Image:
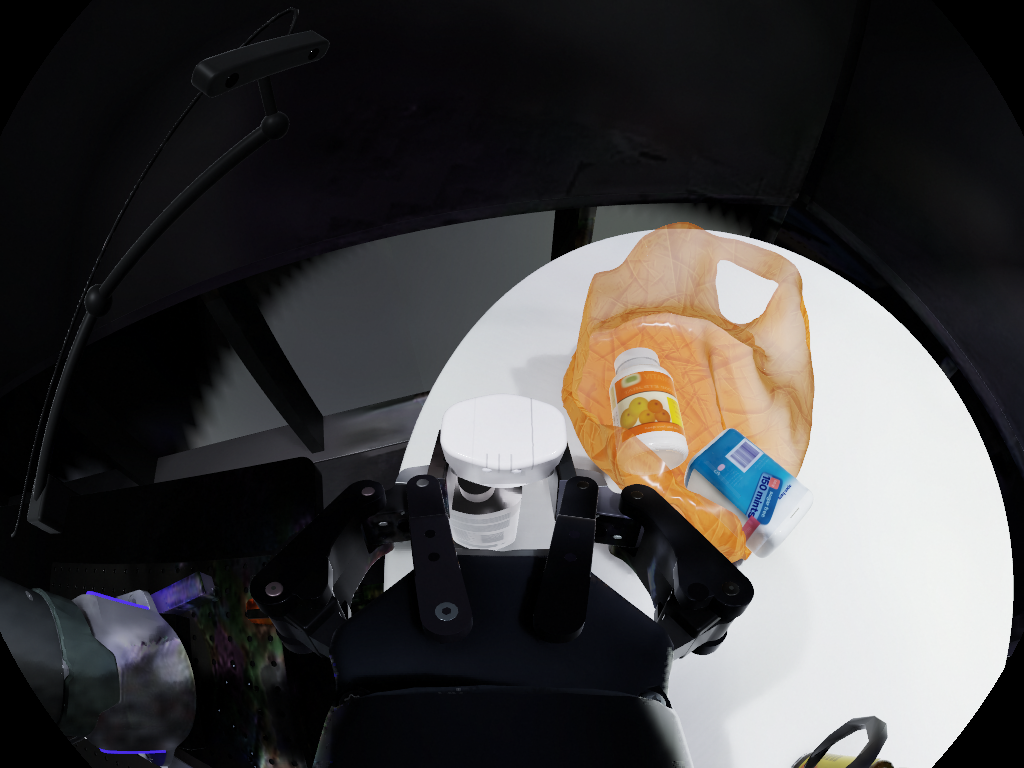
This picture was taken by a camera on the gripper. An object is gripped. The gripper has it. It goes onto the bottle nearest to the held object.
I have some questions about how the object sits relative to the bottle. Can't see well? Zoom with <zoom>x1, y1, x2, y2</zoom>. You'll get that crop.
<zoom>410, 380, 580, 550</zoom>
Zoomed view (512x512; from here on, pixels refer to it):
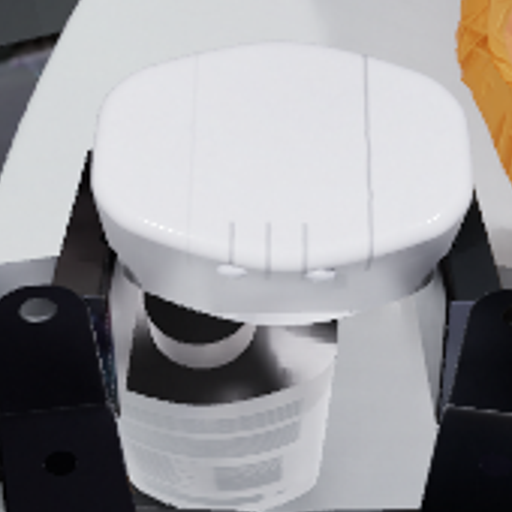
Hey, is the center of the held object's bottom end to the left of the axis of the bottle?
no
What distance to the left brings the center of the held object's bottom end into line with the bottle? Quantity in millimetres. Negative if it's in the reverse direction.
12.3
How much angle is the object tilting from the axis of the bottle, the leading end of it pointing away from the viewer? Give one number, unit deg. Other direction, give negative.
2
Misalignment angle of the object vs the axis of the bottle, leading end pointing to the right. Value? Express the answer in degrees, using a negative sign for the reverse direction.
-1
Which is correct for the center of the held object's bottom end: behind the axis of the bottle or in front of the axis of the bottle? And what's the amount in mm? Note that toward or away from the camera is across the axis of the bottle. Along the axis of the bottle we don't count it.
2.5 mm in front
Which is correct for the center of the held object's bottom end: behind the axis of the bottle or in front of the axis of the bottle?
in front
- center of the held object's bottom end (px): [279, 217]
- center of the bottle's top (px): [199, 292]
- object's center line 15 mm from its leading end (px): [282, 168]
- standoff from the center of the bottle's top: 31.3 mm
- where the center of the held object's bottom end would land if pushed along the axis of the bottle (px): [277, 302]
